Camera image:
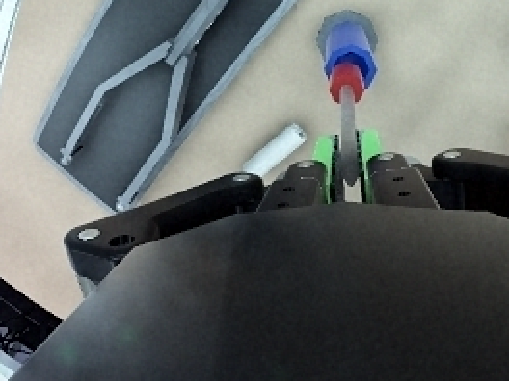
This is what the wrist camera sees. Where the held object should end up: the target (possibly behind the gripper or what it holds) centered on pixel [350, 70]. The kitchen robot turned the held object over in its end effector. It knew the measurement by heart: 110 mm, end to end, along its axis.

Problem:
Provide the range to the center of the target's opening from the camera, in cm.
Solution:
26.0 cm
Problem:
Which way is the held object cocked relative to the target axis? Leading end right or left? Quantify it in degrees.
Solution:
right, 1°
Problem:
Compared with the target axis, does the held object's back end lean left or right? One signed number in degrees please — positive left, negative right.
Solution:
+1
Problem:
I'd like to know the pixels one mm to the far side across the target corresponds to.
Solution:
1.6
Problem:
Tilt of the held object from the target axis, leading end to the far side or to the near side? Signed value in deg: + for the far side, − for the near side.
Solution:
-2
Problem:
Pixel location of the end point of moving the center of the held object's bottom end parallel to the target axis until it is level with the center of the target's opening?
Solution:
(345, 72)
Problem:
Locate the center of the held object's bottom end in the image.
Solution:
(346, 77)
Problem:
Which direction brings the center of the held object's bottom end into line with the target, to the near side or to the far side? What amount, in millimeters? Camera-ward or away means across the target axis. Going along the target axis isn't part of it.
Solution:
near side, 1 mm
